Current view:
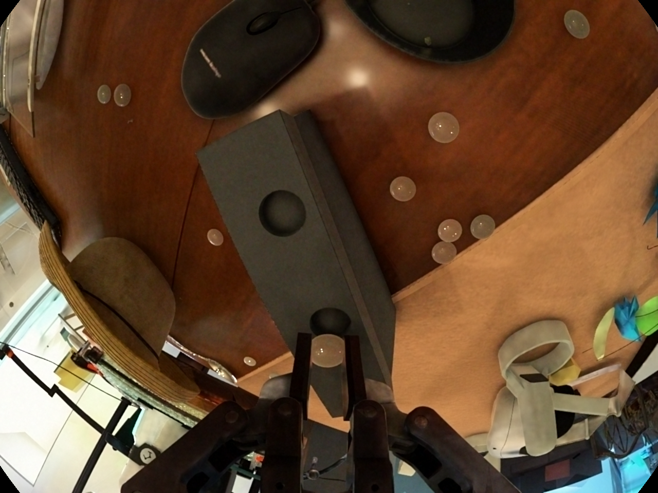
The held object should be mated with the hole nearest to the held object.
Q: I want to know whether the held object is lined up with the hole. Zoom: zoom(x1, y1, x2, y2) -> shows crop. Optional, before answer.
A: zoom(280, 280, 380, 380)
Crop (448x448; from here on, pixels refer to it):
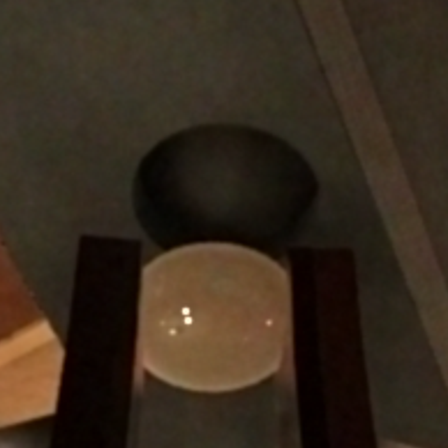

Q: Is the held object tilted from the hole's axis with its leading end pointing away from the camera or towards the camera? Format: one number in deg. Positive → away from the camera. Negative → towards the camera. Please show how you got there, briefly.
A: If it were straight, the held object would be seen about 41° from end-on
It's seen about 42° from end-on
Its rear end leans 42 - 41 = 1° away from the camera, so its leading end points towards the camera
Answer: -1

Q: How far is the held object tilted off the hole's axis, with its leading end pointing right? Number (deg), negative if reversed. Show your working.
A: Leading end at (212, 294)
10 mm back along its center line: (211, 356)
If it were straight, that would be at (204, 354)
The difference has a component of 7.2 px right
At about 9.53 px/mm, that's 7.2 / 9.53 = 0.8 mm
Its rear end leans asin(0.8 / 10) = 5° that way, so its leading end points left
Answer: -5

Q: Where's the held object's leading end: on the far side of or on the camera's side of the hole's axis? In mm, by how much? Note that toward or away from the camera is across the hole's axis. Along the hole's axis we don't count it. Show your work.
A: Leading end at (212, 294), hole at (225, 200)
Gap along the axis ≈ 12.9 mm
Pushed straight in, it lands at (222, 226)
Its miss has a component of 26.4 px away from the camera
Scale that way ≈ 6.55 px/mm
Offset = 26.4 / 6.55 = 4.0 mm
Answer: far side, 4.0 mm

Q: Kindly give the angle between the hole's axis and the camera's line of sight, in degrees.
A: 37°

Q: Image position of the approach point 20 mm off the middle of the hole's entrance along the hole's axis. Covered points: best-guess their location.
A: (209, 309)

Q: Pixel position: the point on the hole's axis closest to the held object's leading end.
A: (215, 268)

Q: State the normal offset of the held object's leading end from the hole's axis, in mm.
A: 4.0 mm
